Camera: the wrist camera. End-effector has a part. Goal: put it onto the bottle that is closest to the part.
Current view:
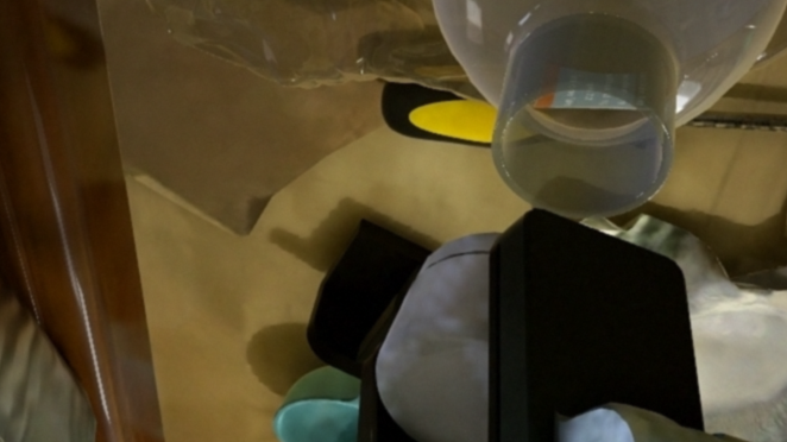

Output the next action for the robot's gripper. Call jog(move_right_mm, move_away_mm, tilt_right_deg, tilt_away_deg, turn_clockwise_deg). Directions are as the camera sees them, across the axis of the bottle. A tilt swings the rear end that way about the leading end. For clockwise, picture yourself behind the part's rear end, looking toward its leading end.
jog(4.5, 3.3, 9, 3, 0)
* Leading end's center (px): (519, 315)
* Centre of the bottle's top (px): (579, 155)
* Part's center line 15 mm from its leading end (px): (480, 409)
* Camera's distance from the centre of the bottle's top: 15.7 cm
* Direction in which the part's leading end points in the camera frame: [0.35, -0.66, 0.67]
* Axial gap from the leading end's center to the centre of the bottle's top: 33.4 mm
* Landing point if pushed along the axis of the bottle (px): (550, 133)
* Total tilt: 10°
